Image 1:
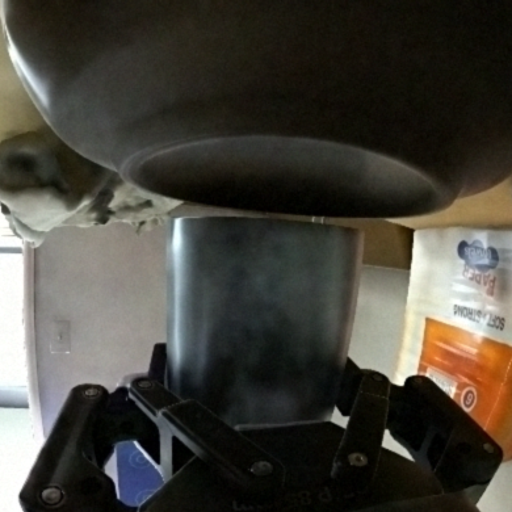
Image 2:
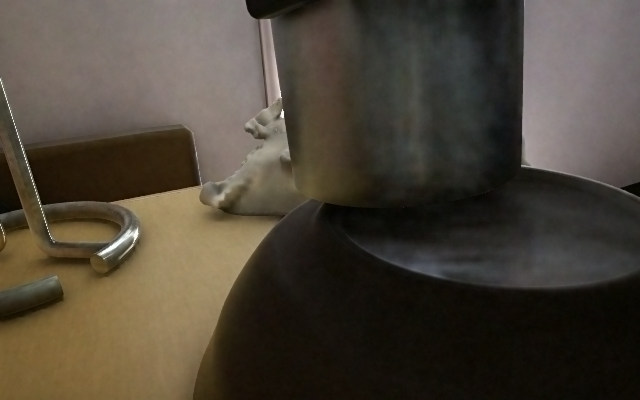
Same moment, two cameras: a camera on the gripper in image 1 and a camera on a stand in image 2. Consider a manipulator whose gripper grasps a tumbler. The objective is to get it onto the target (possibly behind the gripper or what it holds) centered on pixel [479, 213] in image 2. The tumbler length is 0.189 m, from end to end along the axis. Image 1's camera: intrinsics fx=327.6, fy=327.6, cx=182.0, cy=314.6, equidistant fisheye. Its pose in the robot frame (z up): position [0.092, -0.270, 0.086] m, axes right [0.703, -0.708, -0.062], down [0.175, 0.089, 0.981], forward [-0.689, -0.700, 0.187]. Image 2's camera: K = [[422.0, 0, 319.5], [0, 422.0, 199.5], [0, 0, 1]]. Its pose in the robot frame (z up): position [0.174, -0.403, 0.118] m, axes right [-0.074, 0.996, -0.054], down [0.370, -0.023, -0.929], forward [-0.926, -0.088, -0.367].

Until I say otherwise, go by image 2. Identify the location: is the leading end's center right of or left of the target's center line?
Left
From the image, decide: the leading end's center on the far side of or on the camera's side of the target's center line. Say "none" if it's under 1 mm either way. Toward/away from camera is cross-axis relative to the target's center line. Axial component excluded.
Far side
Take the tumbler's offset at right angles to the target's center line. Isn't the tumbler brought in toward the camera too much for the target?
No
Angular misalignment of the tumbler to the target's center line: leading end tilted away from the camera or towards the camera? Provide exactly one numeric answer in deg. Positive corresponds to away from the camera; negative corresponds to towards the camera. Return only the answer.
-1
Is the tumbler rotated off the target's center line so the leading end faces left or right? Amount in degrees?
Right, 5 deg
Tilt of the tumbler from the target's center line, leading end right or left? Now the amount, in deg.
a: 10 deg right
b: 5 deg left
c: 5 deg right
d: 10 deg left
c
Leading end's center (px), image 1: [265, 222]
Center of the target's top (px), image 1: [287, 184]
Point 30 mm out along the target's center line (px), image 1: [281, 277]
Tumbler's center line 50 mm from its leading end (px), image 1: [257, 339]
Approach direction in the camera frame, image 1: [0.06, -0.98, -0.19]
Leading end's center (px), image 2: [401, 168]
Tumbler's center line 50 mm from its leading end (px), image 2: [391, 23]
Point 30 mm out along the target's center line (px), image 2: [488, 122]
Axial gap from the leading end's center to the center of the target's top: 9.5 mm
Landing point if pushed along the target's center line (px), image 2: [401, 192]
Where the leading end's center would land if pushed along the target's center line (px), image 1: [267, 199]
